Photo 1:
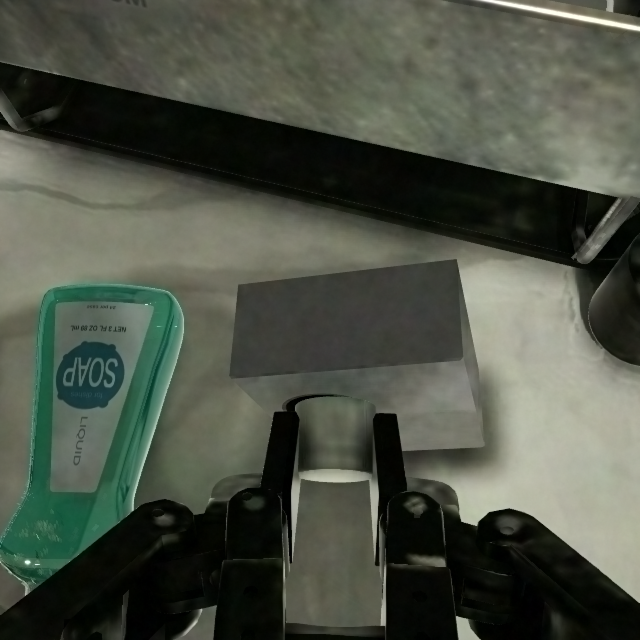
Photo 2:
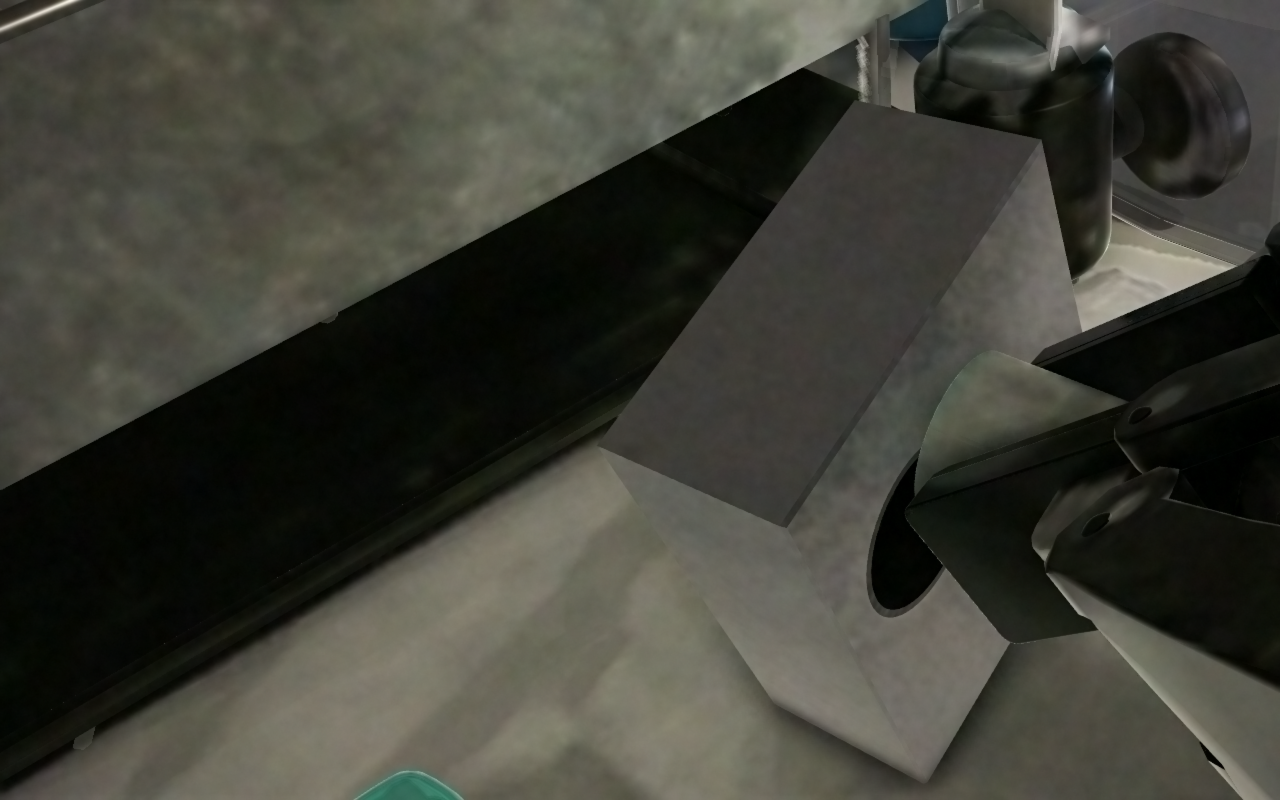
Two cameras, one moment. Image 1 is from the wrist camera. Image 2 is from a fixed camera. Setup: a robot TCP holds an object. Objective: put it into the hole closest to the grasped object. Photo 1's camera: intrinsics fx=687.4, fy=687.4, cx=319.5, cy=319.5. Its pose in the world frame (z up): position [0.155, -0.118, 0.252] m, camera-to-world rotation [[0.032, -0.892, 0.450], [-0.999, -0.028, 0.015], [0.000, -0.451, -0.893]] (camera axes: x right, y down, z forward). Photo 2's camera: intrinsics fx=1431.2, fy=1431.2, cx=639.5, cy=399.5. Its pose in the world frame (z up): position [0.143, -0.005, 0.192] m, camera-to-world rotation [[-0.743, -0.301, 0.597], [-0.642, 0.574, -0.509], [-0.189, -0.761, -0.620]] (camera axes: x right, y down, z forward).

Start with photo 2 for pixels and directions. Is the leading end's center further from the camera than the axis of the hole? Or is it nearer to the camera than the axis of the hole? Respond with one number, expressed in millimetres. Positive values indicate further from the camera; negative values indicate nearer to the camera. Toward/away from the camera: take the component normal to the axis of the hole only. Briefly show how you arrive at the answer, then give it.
Photo 2: leading end at [961, 434], hole at [922, 525]
Photo 1: leading end at [335, 407], hole at [325, 409]
Let g be the gap along the axis, d the offset away from photo 2's camera, and s the offset downward in photo 2
s ≈ -13.0 mm
In photo 2 it looks 0.2 mm out along the axis: 0.91 g + 0.41 d + 0.01 s = 0.2
In photo 1 it looks 2.9 mm across the axis (right is positive): 0.66 d - 0.75 s = 2.9
Solving: g = 5.0 mm, d = -10.4 mm
=> -10.4

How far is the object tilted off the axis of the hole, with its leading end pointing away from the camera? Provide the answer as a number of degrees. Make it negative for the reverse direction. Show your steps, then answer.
Leading end at [961, 434]
10 mm back along its center line: [1033, 464]
If it were straight, that would be at [1033, 460]
The difference has a component of 2.0 px further from the camera
At about 3.1 px/mm, that's 2.0 / 3.1 = 0.6 mm
Its back end leans asin(0.6 / 10) = 3° that way, so its leading end points nearer to the camera
=> -3

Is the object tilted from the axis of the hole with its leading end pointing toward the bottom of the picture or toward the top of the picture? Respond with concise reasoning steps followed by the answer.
Leading end at [961, 434]
10 mm back along its center line: [1033, 464]
If it were straight, that would be at [1033, 460]
The difference has a component of 3.6 px toward the bottom of the picture
At about 8.17 px/mm, that's 3.6 / 8.17 = 0.4 mm
Its back end leans asin(0.4 / 10) = 2° that way, so its leading end points toward the top of the picture
=> Up

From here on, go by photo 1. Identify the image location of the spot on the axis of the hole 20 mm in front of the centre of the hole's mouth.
[323, 474]

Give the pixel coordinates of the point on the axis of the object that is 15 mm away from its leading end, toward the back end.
[334, 461]

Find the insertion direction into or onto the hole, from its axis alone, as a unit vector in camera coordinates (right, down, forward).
[0.03, -0.89, 0.45]

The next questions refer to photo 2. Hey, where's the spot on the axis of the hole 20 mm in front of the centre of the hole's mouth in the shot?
[1058, 581]

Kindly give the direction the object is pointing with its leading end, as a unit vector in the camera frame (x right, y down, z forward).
[-0.76, -0.35, 0.54]

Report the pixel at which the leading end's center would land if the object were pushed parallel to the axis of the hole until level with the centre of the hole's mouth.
[926, 421]

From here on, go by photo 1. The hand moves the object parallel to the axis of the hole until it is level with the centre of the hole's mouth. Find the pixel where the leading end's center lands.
[336, 389]

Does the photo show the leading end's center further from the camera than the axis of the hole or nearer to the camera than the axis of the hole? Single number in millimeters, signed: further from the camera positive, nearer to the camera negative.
-16.4

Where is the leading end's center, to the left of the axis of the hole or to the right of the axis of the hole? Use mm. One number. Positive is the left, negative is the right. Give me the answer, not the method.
-3.0

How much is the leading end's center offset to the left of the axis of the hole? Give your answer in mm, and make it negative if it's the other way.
-3.0
